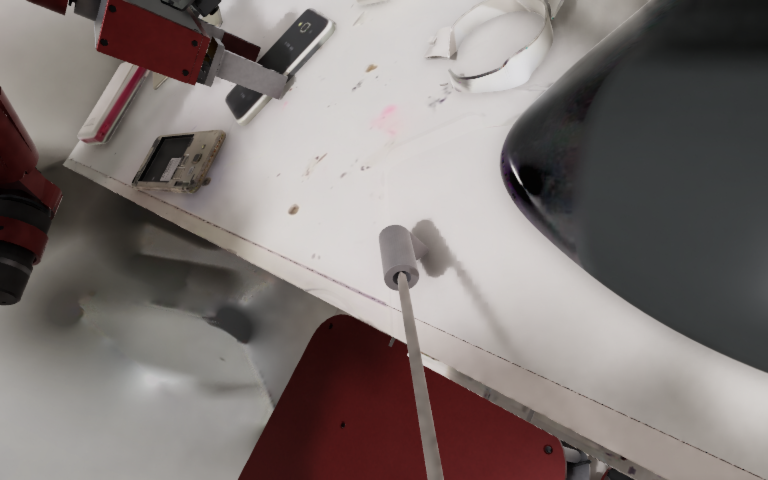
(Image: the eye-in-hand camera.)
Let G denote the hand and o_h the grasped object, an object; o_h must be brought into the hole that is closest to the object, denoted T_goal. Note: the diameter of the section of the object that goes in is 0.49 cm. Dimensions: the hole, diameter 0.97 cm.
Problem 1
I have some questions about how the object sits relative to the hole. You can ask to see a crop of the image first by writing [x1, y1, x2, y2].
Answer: [340, 220, 440, 320]
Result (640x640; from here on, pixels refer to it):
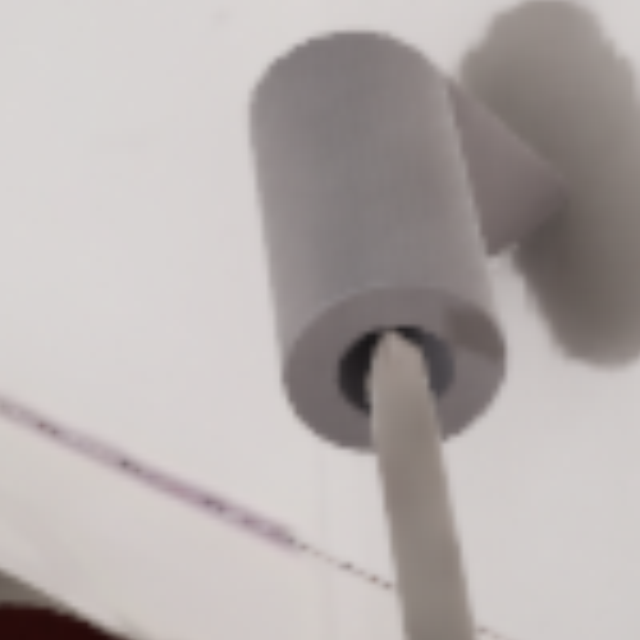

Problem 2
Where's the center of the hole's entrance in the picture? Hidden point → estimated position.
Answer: (395, 371)

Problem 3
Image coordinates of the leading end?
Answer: (389, 333)

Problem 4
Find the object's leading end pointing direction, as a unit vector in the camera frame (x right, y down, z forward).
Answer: [-0.07, -0.56, 0.83]

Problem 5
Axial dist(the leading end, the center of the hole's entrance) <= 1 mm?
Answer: No

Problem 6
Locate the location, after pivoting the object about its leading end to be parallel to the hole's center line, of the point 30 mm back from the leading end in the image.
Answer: (441, 617)

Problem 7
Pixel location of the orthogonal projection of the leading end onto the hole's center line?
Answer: (404, 419)

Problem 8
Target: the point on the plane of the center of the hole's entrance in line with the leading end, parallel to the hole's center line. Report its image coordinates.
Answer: (380, 285)

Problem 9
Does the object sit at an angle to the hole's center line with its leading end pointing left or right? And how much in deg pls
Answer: Right, 1°

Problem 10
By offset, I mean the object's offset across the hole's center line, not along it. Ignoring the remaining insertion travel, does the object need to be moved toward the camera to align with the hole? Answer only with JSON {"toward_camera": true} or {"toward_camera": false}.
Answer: {"toward_camera": false}

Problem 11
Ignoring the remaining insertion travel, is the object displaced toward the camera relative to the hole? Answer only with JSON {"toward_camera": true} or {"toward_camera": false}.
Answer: {"toward_camera": true}

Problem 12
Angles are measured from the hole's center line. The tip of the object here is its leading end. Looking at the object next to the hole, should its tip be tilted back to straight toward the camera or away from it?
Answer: Its tip should be tilted back toward the camera.

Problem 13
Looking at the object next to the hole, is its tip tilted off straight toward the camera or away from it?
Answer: Its tip is tilted off away from the camera.

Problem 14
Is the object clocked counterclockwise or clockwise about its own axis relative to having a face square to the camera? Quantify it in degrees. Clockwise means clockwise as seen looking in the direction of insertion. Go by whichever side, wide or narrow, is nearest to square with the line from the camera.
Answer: Unclear from this view: somewhere between 44° clockwise and 10° clockwise. A closer look or another angle would help.

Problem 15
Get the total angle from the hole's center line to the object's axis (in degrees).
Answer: 2°
